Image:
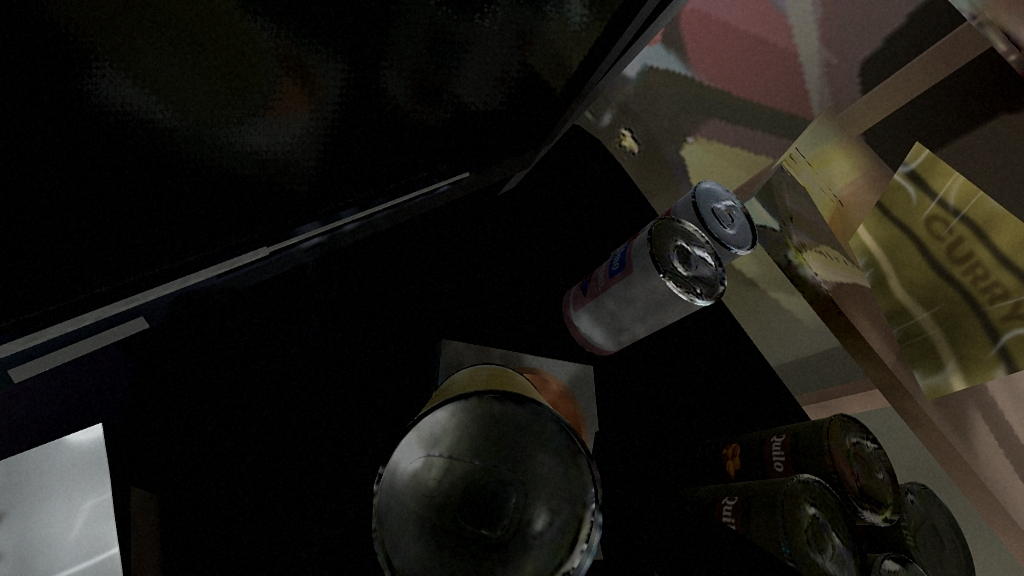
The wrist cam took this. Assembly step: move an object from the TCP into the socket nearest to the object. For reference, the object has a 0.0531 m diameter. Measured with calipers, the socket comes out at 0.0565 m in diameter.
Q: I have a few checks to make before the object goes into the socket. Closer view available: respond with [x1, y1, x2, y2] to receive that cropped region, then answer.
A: [180, 46, 710, 576]
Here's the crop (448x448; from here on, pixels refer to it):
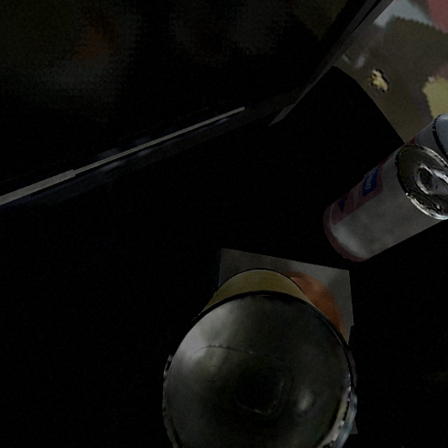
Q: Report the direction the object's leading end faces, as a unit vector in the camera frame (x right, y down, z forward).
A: [-0.06, 0.10, 0.99]
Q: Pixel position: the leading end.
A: (259, 321)
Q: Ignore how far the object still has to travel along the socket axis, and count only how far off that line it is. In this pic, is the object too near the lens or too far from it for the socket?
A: Too near
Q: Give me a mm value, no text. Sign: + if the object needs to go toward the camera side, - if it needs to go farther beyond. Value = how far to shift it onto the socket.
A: -33.4
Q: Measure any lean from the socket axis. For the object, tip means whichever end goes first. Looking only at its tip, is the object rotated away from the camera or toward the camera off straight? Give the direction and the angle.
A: Away from the camera, 30°
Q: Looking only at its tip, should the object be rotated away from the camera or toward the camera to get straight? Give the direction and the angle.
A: Toward the camera, 30°
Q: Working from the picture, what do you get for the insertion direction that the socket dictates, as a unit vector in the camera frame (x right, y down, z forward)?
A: [-0.44, 0.43, 0.78]
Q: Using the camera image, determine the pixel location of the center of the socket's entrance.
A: (299, 324)
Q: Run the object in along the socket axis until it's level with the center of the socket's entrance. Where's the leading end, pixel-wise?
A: (244, 327)
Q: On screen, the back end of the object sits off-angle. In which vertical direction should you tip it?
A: Up
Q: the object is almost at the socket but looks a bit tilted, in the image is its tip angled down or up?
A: its tip is angled up.
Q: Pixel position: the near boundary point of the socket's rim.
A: (258, 342)
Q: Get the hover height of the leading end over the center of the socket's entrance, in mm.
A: 19.9
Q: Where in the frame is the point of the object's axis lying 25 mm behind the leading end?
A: (259, 333)
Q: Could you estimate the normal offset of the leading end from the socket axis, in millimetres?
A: 34.8
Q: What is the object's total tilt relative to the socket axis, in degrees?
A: 32
